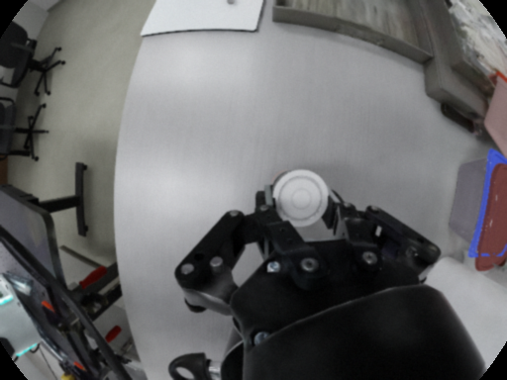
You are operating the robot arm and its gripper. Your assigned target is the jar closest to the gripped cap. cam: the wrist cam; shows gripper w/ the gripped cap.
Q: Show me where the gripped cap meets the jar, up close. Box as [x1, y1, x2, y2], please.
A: [260, 140, 360, 240]
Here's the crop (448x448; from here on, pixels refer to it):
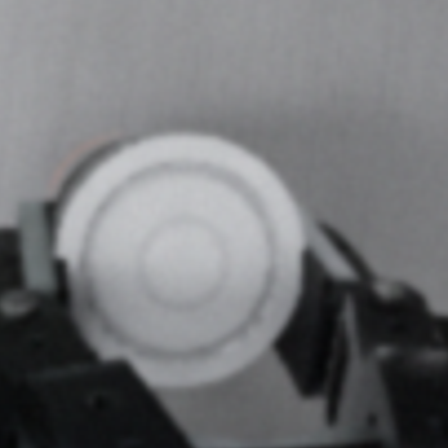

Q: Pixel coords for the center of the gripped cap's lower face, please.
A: [168, 250]

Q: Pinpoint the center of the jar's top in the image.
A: [159, 244]

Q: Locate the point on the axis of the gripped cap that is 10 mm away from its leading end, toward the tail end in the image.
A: [180, 260]

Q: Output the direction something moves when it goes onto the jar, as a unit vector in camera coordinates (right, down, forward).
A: [0.07, -0.10, 0.99]

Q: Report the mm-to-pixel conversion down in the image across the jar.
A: 5.5

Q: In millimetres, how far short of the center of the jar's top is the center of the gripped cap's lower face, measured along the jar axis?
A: Unclear when looking along the axis: about 0 to 17 mm. A side view would settle it.

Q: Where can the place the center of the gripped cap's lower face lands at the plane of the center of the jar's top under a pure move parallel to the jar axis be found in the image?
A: [160, 243]

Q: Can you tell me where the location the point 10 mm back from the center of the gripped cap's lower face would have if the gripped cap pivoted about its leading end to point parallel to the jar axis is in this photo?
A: [177, 258]

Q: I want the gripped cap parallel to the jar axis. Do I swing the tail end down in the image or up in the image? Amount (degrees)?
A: 2° up
